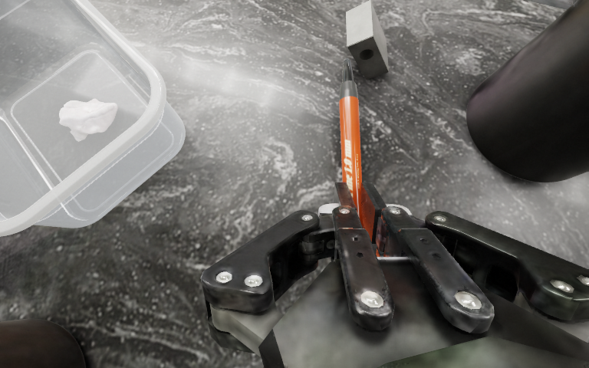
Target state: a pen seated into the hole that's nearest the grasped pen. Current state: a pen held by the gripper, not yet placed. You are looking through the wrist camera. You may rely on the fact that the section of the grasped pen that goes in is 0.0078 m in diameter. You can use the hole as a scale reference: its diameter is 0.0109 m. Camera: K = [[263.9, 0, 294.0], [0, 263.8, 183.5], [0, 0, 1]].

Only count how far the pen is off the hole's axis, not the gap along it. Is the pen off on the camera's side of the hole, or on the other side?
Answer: the camera's side
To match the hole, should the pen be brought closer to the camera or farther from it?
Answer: Farther
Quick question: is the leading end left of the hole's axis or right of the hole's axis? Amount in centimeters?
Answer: Left, 1.5 cm
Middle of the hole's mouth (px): (366, 54)
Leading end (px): (346, 59)
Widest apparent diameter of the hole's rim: 15 px
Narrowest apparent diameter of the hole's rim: 10 px
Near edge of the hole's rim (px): (366, 49)
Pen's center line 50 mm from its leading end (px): (349, 118)
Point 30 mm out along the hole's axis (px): (368, 88)
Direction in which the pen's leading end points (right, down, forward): [0.02, -0.96, 0.27]
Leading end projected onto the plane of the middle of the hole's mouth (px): (346, 51)
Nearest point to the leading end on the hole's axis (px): (366, 61)
